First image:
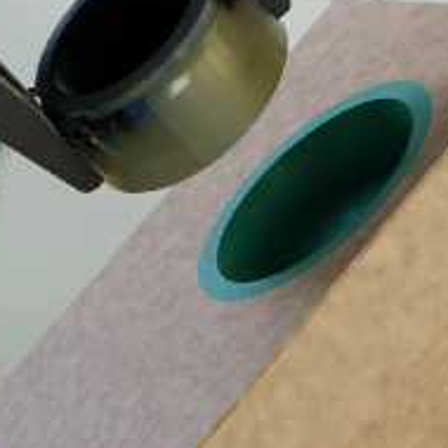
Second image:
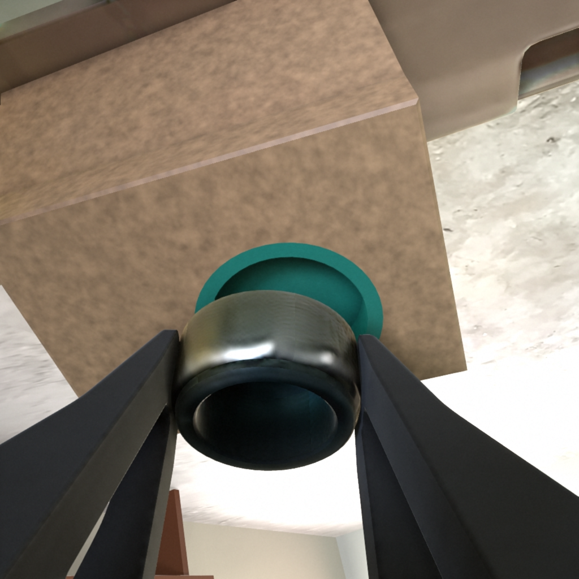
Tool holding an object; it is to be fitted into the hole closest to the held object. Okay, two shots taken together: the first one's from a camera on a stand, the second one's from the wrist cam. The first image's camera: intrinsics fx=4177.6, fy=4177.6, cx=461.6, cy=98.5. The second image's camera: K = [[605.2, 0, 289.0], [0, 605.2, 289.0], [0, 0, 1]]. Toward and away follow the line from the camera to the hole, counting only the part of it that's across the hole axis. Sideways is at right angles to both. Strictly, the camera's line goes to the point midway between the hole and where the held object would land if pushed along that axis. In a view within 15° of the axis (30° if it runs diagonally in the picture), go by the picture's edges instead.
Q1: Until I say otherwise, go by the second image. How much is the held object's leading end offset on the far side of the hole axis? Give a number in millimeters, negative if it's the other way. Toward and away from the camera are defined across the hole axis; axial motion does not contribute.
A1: -8.3
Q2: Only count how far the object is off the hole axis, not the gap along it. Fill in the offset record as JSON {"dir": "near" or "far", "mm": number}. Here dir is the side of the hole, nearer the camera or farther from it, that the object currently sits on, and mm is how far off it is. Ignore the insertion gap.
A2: {"dir": "near", "mm": 8.3}
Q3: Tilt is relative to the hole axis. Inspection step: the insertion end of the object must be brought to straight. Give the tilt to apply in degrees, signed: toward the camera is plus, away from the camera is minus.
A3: -9°
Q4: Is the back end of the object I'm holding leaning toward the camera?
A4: No.
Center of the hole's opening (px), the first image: (313, 189)
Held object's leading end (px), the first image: (195, 103)
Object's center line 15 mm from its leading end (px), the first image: (133, 38)
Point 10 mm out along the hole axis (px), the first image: (271, 143)
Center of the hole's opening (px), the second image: (288, 324)
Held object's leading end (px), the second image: (268, 350)
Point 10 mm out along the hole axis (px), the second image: (289, 351)
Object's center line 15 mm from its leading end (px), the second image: (266, 412)
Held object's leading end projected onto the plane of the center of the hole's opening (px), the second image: (270, 295)
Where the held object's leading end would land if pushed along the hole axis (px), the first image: (278, 193)
